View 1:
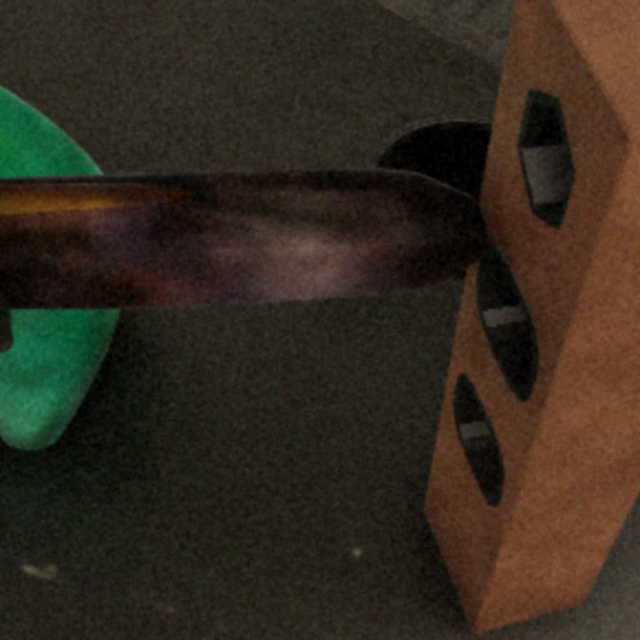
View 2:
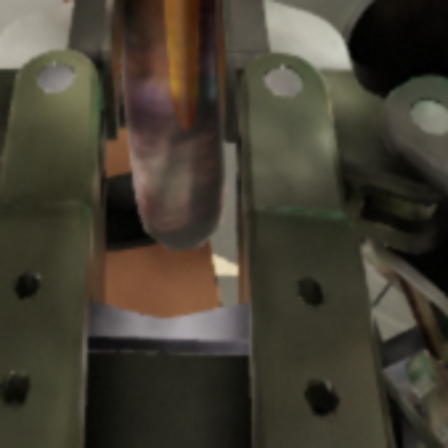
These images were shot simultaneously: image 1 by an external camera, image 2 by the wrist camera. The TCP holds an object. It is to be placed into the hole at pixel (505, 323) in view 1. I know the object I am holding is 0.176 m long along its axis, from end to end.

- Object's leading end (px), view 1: [478, 228]
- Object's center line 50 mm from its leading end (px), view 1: [177, 232]
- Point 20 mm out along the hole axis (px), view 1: [400, 340]
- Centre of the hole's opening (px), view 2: [130, 208]
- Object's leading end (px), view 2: [182, 235]
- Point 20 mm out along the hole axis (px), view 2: [118, 157]
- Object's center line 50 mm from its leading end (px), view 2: [179, 93]
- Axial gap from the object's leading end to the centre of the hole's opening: 2.3 mm
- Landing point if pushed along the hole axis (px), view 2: [184, 241]
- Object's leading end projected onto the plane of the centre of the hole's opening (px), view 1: [490, 226]
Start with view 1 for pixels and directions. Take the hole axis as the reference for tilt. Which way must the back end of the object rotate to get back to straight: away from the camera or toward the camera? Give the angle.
Toward the camera, 3.0°
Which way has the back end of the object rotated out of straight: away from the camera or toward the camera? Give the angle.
Away from the camera, 3.0°
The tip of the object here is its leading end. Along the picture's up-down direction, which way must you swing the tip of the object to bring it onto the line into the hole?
Upward
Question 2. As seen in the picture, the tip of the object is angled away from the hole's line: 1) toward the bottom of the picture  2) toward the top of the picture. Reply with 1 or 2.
1
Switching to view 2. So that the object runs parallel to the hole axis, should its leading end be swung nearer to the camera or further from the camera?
Nearer
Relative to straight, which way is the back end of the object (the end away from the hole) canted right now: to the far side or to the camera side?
Camera side
